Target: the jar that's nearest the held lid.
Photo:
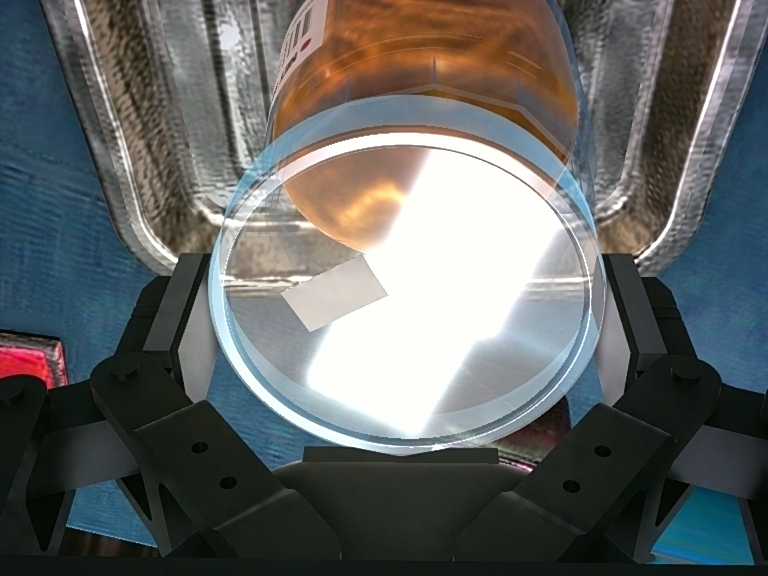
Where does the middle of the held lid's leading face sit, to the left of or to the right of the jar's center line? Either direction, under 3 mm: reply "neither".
Left
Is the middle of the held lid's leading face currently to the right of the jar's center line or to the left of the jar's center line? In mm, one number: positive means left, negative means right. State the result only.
4.7
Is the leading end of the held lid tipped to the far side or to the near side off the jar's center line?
Far side
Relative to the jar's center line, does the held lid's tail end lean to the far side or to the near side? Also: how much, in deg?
Near side, 12°
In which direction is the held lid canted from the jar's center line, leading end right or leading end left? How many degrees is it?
Right, 1°
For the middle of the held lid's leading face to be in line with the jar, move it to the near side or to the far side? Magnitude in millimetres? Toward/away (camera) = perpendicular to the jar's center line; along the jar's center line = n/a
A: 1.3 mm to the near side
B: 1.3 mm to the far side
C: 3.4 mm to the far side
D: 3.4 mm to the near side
C
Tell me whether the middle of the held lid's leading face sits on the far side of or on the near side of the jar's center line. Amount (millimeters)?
Near side, 3.4 mm
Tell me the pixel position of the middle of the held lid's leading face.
[407, 273]
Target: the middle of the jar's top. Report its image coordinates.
[427, 221]
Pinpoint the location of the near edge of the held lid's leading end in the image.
[406, 94]
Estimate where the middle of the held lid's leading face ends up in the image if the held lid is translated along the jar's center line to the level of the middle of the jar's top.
[407, 210]
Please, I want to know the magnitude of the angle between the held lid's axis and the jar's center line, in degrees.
12°
